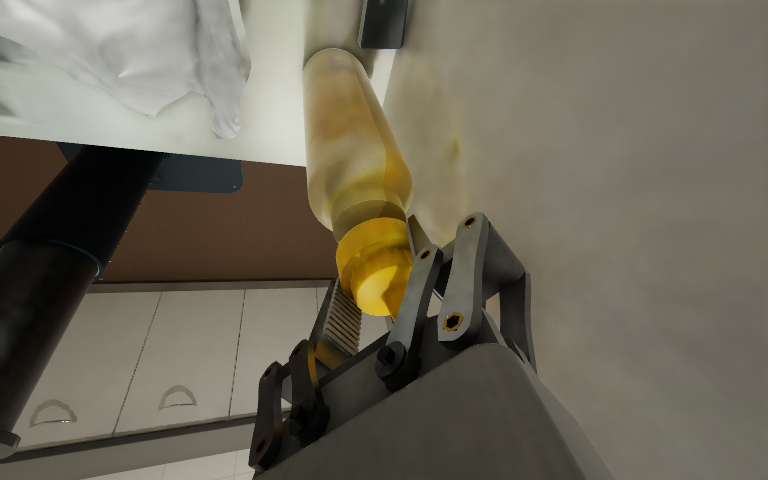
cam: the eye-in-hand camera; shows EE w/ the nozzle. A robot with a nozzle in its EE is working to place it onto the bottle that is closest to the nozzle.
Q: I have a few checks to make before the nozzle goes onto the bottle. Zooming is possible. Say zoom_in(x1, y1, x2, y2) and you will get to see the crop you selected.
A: zoom_in(310, 120, 510, 320)
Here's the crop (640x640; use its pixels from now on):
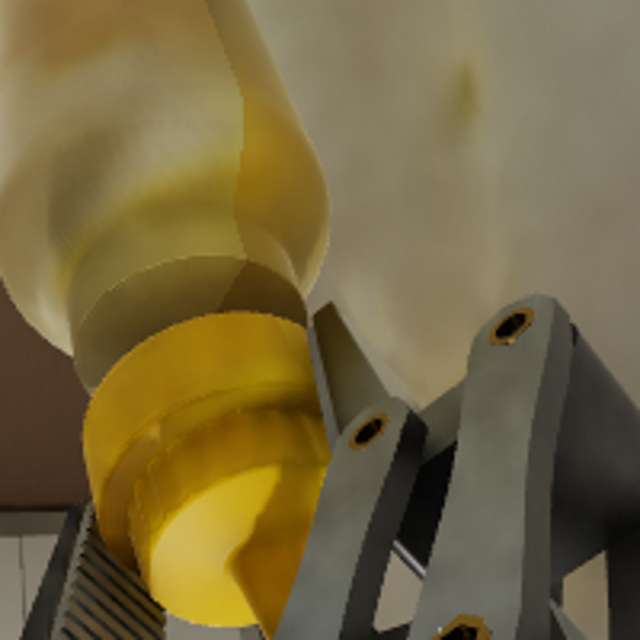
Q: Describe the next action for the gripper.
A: Swing the nozzle's tail end 4° to the left and 8° further from the camera, pivoting on its leading end. Shift the nozzle 1 mm to the left and 4 mm nearer to the camera. Then guide it straight on.
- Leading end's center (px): (217, 422)
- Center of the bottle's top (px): (193, 348)
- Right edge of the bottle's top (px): (310, 320)
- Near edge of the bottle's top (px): (171, 259)
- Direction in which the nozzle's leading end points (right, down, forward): [-0.25, -0.62, 0.74]
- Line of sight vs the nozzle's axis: 44°
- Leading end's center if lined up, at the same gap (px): (208, 412)
